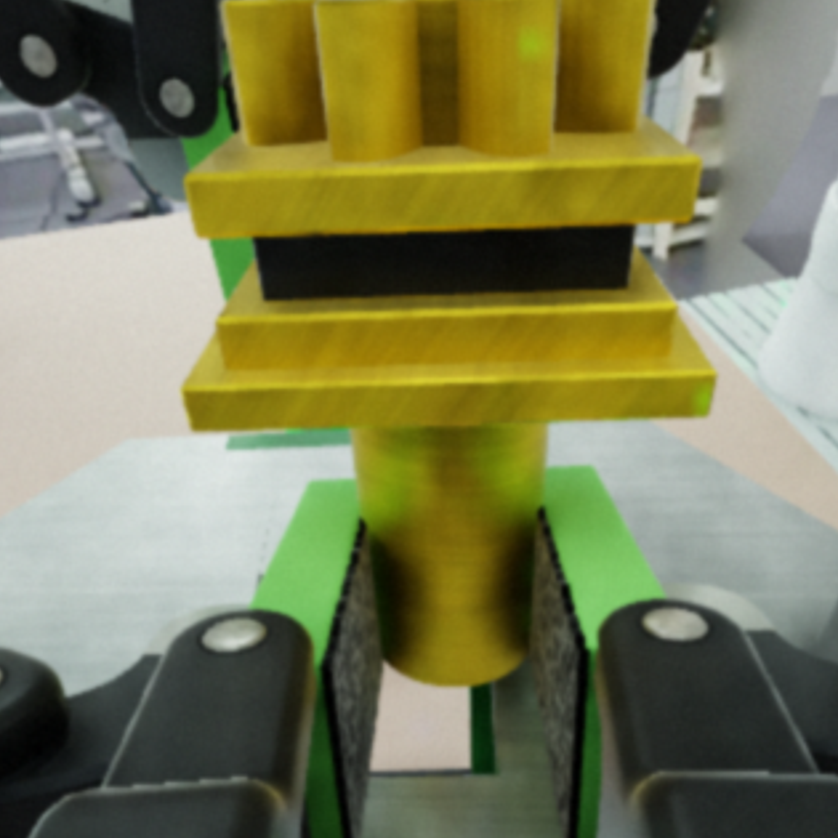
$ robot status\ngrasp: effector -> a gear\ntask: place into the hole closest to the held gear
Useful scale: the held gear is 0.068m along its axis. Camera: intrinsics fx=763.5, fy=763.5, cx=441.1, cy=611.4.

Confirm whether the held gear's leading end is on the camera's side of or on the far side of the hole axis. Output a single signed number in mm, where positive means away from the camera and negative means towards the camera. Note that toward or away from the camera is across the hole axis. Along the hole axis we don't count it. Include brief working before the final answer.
Leading end at (454, 630), hole at (365, 663)
Gap along the axis ≈ 7.3 mm
Pushed straight in, it lands at (456, 662)
Its miss has a component of 11.0 px towards the camera
Scale that way ≈ 5.56 px/mm
Offset = 11.0 / 5.56 = 2.0 mm
Final answer: -2.0

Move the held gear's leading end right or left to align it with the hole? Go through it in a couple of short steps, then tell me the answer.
Leading end at (454, 630), hole at (365, 663)
Gap along the axis ≈ 7.3 mm
Pushed straight in, it lands at (456, 662)
Its miss has a component of 90.7 px right
Scale that way ≈ 6.93 px/mm
Offset = 90.7 / 6.93 = 13.1 mm
Final answer: left

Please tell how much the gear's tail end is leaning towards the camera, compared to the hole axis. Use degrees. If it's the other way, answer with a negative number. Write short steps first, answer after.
If it were straight, the gear would be seen about 39° from end-on
It's seen about 48° from end-on
Its tail end leans 48 - 39 = 9° away from the camera, so its leading end points towards the camera
Final answer: -9

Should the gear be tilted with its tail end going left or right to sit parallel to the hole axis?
left

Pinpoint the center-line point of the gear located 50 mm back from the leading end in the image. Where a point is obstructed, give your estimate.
(443, 235)

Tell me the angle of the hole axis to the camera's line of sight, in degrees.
37°

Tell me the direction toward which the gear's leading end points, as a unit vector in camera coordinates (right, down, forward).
[0.03, 0.76, 0.65]
